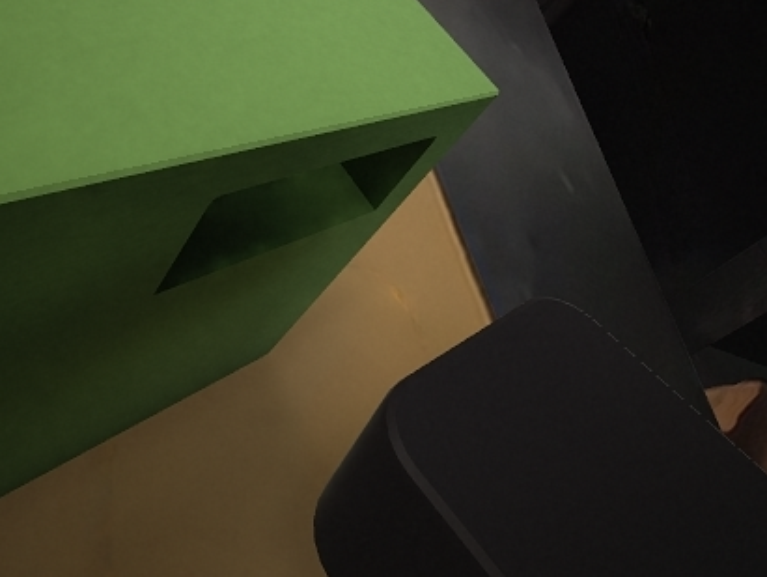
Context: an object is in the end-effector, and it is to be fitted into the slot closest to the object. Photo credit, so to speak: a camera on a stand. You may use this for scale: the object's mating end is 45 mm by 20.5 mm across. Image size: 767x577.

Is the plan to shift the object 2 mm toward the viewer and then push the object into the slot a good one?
No. That move goes the wrong way. Tilt the object's back end 8 deg to the left and 11 deg away from the viewer, pivoting on its leading end. Move the object 2 mm away from the viewer. Then guide it straight in.
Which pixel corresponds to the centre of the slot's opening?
(313, 205)
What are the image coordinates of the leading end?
(437, 377)
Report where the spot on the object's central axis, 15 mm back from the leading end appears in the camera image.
(525, 473)
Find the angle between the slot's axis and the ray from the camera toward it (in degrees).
72
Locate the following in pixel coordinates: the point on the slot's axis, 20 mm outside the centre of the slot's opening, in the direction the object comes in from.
(390, 317)
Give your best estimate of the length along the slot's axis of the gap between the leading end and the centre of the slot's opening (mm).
30
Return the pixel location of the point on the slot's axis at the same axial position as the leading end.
(434, 380)
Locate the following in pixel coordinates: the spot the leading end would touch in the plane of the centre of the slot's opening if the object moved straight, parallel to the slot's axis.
(313, 201)
